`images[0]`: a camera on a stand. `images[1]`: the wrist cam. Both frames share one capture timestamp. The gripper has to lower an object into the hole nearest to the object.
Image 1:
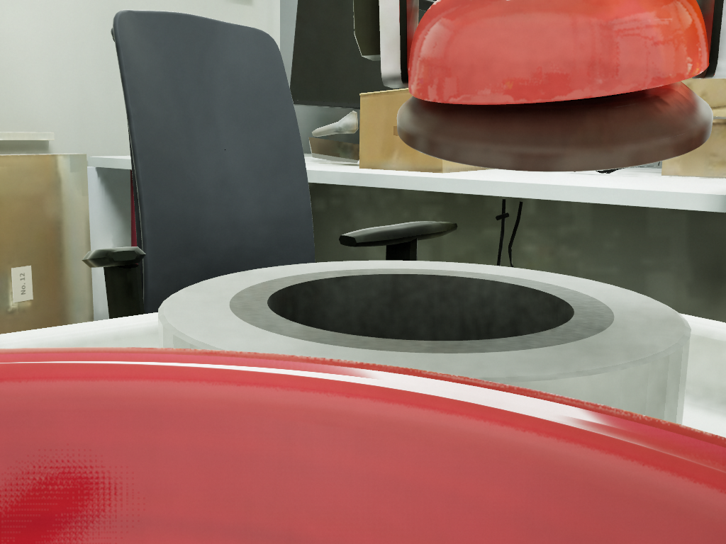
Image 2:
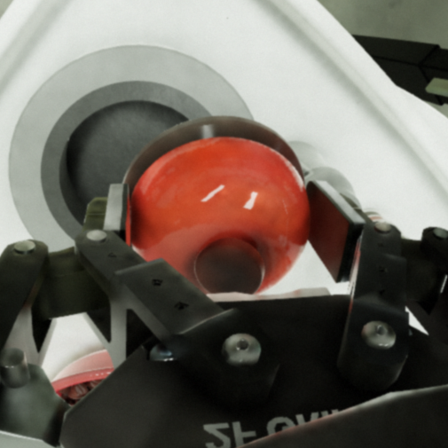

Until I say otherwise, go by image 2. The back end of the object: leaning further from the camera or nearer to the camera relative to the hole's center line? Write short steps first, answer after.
Leading end at (213,198)
30 mm back along its center line: (225,251)
If it were straight, that would be at (229,232)
The difference has a component of 19.1 px further from the camera
At about 2.59 px/mm, that's 19.1 / 2.59 = 7.4 mm
Its back end leans asin(7.4 / 30) = 14° that way, so its leading end points nearer to the camera
Answer: further
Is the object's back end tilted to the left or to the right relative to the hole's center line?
left
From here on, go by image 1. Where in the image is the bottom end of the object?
(547,126)
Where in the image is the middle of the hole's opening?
(418,301)
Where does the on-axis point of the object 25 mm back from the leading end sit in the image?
(552,17)
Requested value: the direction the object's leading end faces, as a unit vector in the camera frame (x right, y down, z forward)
[0.05, 0.91, 0.42]
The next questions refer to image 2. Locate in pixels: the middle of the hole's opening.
(136,177)
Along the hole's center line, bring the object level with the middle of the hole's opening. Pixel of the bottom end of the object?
(197,164)
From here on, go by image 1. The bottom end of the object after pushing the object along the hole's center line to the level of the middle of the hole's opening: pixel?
(537,302)
